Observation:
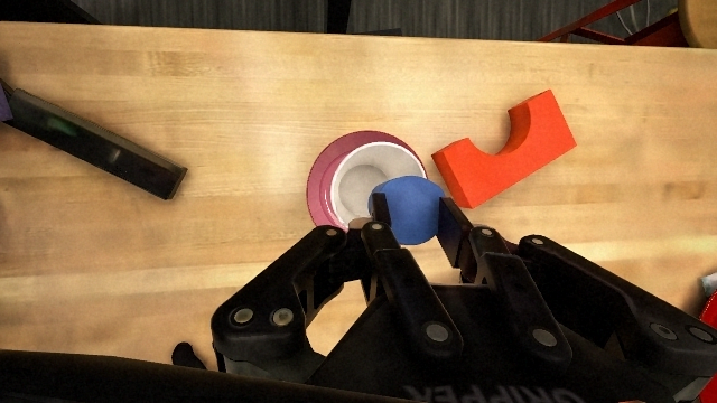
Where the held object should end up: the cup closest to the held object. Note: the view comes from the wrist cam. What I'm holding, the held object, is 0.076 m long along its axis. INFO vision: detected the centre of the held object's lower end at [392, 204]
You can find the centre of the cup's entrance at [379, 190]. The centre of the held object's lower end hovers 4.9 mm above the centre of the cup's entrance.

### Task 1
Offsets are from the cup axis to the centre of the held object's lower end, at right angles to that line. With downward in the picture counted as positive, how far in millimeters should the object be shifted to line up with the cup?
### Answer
-11.3 mm
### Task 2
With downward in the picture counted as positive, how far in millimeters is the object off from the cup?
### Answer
+11.3 mm
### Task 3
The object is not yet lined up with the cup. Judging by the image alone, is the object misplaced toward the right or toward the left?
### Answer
Toward the right
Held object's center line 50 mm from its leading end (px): [405, 207]
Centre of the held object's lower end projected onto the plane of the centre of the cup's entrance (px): [391, 204]
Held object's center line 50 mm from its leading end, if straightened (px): [412, 209]
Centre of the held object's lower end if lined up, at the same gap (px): [381, 190]
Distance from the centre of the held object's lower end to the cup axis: 14.8 mm
